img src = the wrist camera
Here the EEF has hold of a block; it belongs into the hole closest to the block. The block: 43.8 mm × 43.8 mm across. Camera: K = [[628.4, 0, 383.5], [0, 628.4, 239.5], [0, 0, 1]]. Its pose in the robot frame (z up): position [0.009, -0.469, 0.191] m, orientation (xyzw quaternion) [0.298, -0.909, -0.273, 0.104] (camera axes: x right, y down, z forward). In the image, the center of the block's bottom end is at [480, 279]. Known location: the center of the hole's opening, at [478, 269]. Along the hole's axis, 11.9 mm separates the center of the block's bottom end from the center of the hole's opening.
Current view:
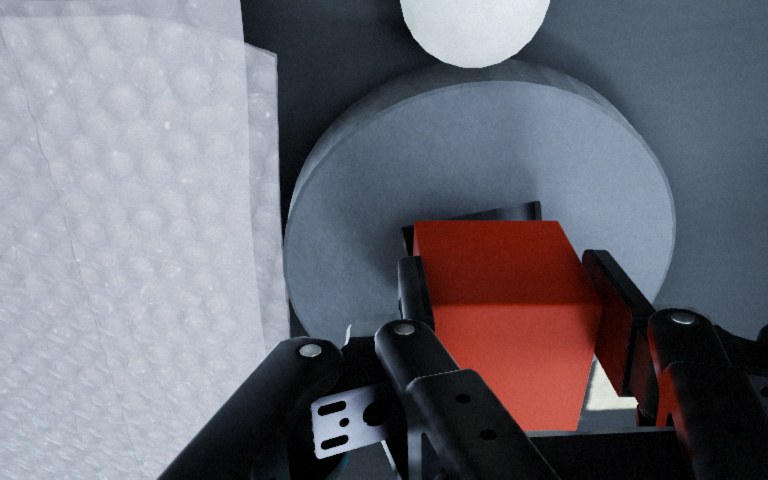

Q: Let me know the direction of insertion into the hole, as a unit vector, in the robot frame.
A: [0.00, 0.00, -1.00]

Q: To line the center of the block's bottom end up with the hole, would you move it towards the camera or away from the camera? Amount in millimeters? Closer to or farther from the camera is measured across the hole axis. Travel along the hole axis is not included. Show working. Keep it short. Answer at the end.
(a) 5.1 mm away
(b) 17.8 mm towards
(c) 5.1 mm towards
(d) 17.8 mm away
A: Leading end at [480, 279], hole at [478, 269]
Gap along the axis ≈ 11.9 mm
Pushed straight in, it lands at [474, 258]
Its miss has a component of 12.1 px towards the camera
Scale that way ≈ 2.37 px/mm
Offset = 12.1 / 2.37 = 5.1 mm
Answer: a

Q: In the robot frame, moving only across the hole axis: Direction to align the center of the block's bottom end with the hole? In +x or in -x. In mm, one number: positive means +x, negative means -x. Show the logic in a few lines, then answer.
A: Move right ≈ 0.1 mm, along [-0.61, -0.80, 0.00]
Move away from the camera ≈ 5.1 mm, along [-0.80, 0.61, 0.00]
x: 0.1 × -0.61 + 5.1 × -0.8 = -4.1 mm
Answer: -4.1

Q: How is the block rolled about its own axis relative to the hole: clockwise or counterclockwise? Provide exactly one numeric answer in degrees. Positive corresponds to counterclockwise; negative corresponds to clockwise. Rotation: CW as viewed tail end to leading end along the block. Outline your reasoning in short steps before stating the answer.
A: Across its leading end, its midline runs from [411, 280] to [548, 279]
Matched to the hole, that would run from [412, 292] to [548, 266]
So it's rolled about 13° clockwise
Answer: -13

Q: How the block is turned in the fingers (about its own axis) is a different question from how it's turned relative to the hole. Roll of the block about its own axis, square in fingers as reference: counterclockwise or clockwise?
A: clockwise

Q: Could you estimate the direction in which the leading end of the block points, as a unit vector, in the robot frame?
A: [-0.04, 0.05, -1.00]

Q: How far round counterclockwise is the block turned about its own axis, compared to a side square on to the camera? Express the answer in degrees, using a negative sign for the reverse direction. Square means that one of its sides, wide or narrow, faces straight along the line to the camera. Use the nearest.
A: -18

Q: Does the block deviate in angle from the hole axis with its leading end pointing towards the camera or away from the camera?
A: away
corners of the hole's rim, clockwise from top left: [398, 227], [540, 200], [549, 308], [423, 330]
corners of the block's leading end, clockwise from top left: [414, 219], [558, 219], [538, 333], [409, 334]
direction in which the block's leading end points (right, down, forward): [-0.03, -0.50, 0.86]
